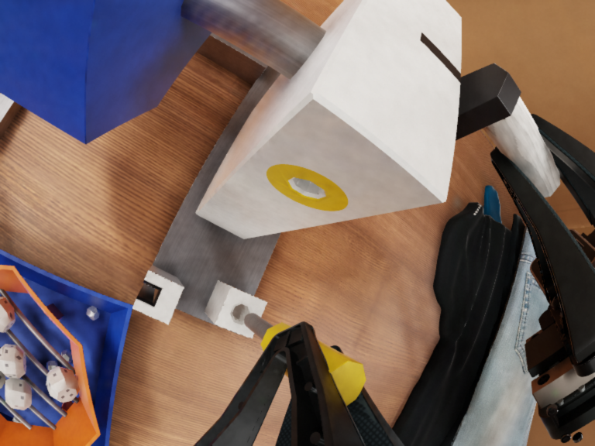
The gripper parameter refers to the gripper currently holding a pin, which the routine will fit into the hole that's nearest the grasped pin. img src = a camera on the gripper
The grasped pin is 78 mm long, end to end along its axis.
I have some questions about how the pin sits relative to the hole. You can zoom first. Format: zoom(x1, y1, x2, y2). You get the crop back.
zoom(200, 250, 300, 350)
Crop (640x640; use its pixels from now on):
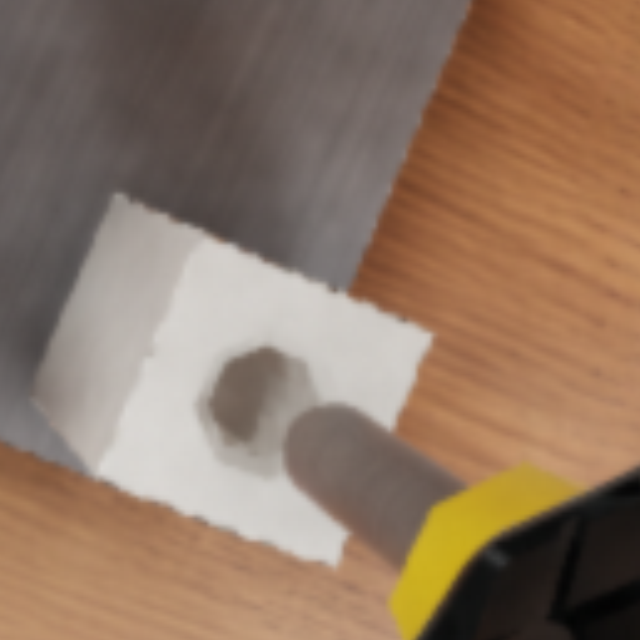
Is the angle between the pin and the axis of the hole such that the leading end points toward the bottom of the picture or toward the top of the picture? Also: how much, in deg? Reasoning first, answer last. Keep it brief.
Leading end at (309, 434)
20 mm back along its center line: (409, 511)
If it were straight, that would be at (392, 489)
The difference has a component of 23.6 px toward the bottom of the picture
At about 13.56 px/mm, that's 23.6 / 13.56 = 1.7 mm
Its back end leans asin(1.7 / 20) = 5° that way, so its leading end points toward the top of the picture
So: 5 deg up
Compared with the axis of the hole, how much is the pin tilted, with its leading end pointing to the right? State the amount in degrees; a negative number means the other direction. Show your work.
Leading end at (309, 434)
20 mm back along its center line: (409, 511)
If it were straight, that would be at (392, 489)
The difference has a component of 17.1 px to the right
At about 13.45 px/mm, that's 17.1 / 13.45 = 1.3 mm
Its back end leans asin(1.3 / 20) = 4° that way, so its leading end points to the left
So: -4
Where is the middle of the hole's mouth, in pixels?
(269, 405)
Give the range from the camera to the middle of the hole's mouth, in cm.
17.1 cm
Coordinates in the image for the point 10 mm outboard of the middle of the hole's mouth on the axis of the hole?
(301, 427)
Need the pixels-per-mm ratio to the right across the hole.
10.8
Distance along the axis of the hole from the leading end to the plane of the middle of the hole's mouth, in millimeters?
17.7 mm
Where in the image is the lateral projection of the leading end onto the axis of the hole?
(329, 446)
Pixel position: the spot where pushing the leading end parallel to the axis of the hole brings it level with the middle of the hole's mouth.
(250, 394)
